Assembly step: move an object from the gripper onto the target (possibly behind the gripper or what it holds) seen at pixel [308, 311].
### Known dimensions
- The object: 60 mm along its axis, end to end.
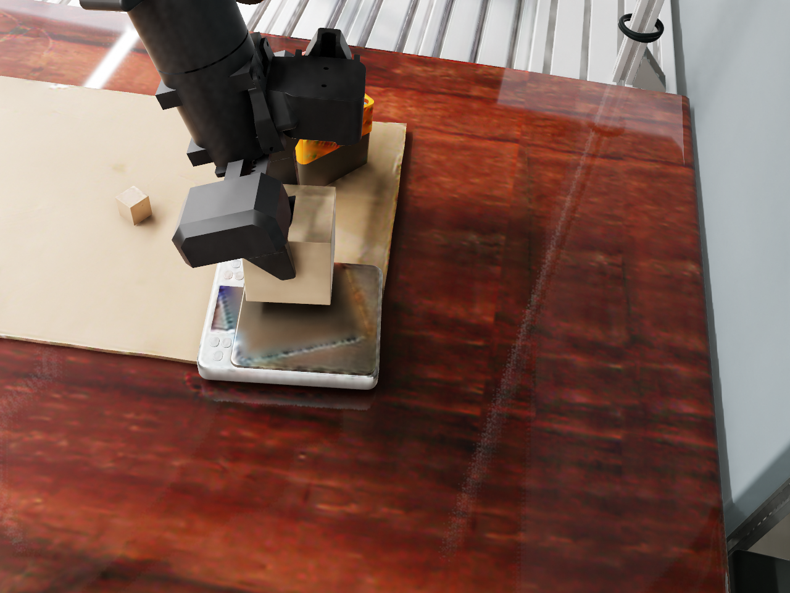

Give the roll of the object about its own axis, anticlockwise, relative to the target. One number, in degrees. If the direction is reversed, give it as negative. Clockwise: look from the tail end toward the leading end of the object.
+1
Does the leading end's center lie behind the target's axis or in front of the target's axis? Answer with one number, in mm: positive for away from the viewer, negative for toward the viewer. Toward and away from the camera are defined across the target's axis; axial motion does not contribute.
+26.9
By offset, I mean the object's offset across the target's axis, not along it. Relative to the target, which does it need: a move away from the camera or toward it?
toward
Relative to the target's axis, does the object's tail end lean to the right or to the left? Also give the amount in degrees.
left, 1°
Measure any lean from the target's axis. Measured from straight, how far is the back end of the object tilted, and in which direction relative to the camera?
4°, away from the camera
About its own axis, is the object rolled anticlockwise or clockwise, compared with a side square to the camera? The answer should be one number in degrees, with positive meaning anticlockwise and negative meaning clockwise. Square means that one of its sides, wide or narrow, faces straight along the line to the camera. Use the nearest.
-7
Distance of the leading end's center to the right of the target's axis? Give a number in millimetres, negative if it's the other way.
-11.8
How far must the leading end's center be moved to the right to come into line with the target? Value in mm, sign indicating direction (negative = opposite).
+11.8
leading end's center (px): (292, 273)
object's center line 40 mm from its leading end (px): (290, 233)
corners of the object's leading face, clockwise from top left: (256, 244), (335, 248), (330, 305), (246, 301)
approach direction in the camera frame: [-0.09, 0.63, 0.77]
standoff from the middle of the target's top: 10.5 mm
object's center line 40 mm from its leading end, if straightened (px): (291, 236)
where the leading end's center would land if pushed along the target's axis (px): (292, 283)
